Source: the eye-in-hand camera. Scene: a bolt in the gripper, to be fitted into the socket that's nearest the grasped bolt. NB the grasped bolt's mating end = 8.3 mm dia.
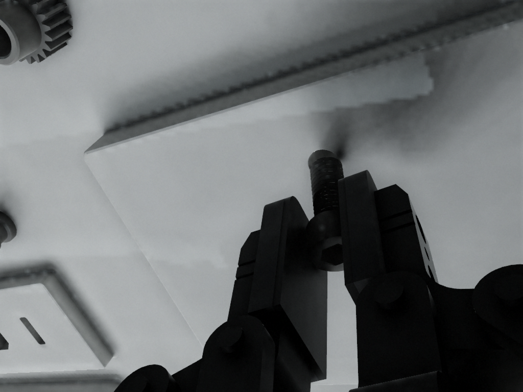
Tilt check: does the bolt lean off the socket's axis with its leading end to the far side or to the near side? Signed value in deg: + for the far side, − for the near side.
-3
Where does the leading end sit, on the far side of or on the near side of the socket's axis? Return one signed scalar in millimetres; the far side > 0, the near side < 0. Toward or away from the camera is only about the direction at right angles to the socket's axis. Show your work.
Leading end at [325, 167], socket at [324, 165]
Gap along the axis ≈ 4.4 mm
Pushed straight in, it lands at [330, 159]
Its miss has a component of 7.9 px to the near side
Scale that way ≈ 3.16 px/mm
Offset = 7.9 / 3.16 = 2.5 mm
Answer: -2.5
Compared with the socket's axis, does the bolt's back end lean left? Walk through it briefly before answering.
Leading end at [325, 167]
20 mm back along its center line: [333, 227]
If it were straight, that would be at [302, 212]
The difference has a component of 34.1 px right
At about 4.35 px/mm, that's 34.1 / 4.35 = 7.8 mm
Its back end leans asin(7.8 / 20) = 23° that way, so its leading end points left
Answer: no
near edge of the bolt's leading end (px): [332, 156]
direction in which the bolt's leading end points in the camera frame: [-0.01, -0.72, 0.69]
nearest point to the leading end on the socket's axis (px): [320, 173]
